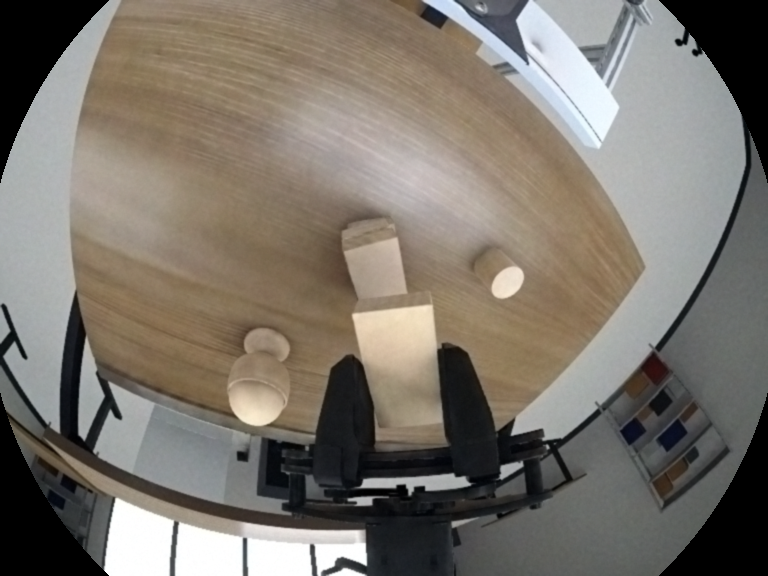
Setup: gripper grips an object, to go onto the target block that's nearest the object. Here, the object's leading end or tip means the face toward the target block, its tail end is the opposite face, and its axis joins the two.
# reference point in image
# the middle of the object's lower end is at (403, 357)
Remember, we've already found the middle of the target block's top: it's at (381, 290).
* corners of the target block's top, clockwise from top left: (342, 250), (398, 237), (412, 321), (367, 333)
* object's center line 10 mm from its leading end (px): (402, 370)
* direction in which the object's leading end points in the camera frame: [0.09, -0.31, 0.95]
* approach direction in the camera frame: [-0.16, -0.53, 0.83]
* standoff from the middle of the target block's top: 0.0489 m
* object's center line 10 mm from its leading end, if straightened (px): (408, 374)
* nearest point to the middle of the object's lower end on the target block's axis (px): (398, 350)
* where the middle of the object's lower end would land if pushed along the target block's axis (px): (385, 296)
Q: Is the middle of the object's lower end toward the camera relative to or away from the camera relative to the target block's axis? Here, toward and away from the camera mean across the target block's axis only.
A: away
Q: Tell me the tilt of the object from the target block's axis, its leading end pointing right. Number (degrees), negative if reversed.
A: 10
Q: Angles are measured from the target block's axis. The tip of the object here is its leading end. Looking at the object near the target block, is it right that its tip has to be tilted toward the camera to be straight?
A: Yes
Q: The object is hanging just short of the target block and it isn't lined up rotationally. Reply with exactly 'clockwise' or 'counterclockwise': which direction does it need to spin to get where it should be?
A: counterclockwise
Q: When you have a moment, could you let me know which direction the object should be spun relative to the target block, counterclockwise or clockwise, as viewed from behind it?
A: Counterclockwise
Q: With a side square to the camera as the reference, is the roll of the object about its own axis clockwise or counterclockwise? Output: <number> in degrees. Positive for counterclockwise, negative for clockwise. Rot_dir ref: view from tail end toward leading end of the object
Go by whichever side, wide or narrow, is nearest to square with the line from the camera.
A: 10
